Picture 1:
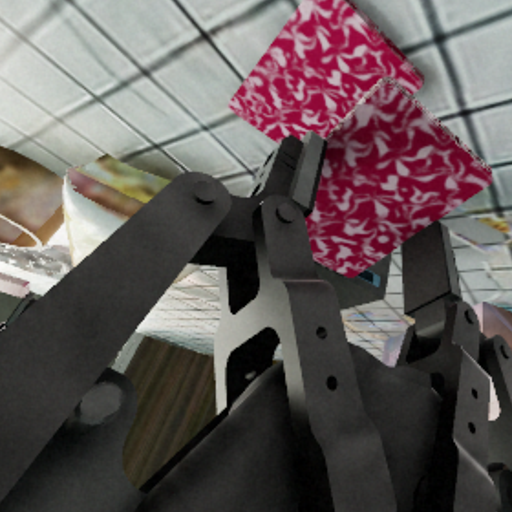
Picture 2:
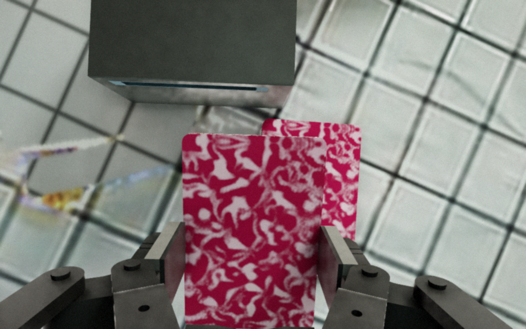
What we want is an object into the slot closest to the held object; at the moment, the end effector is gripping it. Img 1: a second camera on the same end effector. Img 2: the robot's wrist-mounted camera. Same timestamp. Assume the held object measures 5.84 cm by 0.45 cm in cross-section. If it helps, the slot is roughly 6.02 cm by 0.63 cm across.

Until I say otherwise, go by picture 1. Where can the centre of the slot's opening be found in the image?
(335, 258)

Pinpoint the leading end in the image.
(303, 251)

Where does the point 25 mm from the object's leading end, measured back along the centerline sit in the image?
(335, 224)

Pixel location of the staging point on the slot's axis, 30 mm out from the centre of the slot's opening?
(367, 244)

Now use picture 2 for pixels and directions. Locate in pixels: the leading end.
(255, 134)

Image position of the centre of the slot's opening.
(190, 86)

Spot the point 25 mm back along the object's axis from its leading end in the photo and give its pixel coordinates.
(253, 193)

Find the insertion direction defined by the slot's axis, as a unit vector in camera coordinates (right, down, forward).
[0.04, -1.00, 0.02]

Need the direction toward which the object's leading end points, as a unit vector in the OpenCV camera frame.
[0.04, -0.98, -0.22]

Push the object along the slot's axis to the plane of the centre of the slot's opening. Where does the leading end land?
(257, 79)

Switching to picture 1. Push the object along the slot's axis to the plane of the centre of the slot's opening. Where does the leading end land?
(281, 262)

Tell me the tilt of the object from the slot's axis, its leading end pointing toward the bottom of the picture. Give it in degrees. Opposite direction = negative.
9

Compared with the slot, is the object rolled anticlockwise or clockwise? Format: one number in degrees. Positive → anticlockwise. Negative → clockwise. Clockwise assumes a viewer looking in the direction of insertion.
0

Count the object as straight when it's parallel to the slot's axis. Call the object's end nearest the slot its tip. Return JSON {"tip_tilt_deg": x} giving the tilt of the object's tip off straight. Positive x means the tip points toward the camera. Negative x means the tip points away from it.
{"tip_tilt_deg": 10}

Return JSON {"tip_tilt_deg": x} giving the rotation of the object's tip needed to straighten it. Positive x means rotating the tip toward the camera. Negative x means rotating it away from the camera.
{"tip_tilt_deg": -10}

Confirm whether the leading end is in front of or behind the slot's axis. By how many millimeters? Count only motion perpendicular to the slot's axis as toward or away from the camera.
33 mm in front

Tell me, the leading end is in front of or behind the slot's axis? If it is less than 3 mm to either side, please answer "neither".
in front

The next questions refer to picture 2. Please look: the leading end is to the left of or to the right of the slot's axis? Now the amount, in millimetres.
28 mm right

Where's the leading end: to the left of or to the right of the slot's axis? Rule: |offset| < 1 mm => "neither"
right

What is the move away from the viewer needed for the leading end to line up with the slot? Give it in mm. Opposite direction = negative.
20

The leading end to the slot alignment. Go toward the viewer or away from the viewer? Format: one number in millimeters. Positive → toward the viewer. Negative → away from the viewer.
-20

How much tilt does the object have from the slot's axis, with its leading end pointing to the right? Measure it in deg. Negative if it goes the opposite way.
-1

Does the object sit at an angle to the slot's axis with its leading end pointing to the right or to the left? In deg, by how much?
1 degree left
